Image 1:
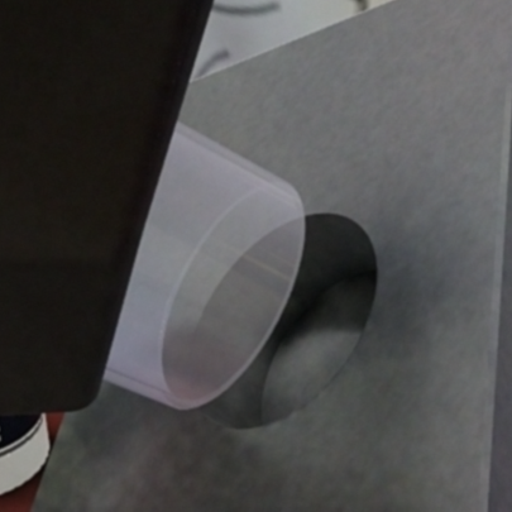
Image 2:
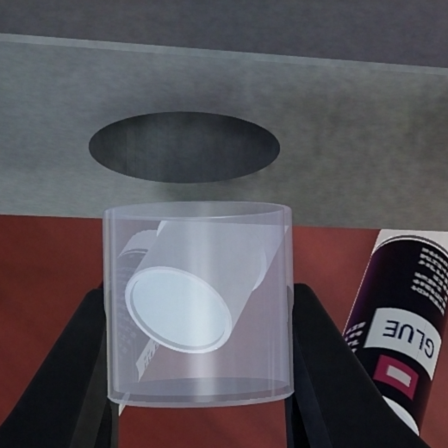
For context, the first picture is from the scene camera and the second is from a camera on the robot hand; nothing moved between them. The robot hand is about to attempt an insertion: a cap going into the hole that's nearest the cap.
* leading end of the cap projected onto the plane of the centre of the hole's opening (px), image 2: (197, 150)
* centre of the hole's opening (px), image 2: (185, 150)
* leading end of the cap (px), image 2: (197, 210)
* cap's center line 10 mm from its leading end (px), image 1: (146, 250)
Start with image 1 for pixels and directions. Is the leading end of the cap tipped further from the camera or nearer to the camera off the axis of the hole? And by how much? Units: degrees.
nearer, 9.0 degrees
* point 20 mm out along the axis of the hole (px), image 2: (185, 294)
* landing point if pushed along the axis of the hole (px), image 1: (278, 327)
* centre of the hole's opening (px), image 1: (280, 314)
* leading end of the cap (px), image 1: (228, 289)
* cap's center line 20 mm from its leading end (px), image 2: (200, 360)
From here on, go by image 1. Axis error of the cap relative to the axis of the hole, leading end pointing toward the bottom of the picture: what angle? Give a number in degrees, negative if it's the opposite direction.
-9.8
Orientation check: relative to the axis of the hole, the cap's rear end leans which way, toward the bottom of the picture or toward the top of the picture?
down
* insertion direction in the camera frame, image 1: [0.53, 0.61, 0.58]
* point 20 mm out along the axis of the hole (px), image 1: (154, 218)
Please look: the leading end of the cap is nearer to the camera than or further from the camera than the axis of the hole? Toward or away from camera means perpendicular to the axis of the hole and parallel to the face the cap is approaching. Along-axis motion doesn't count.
nearer
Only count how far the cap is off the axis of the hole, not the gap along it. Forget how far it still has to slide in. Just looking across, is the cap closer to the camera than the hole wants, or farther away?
closer
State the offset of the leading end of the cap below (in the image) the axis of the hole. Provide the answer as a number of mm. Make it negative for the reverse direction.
+1
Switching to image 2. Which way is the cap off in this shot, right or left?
It's off to the right.
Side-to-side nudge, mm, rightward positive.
-2 mm
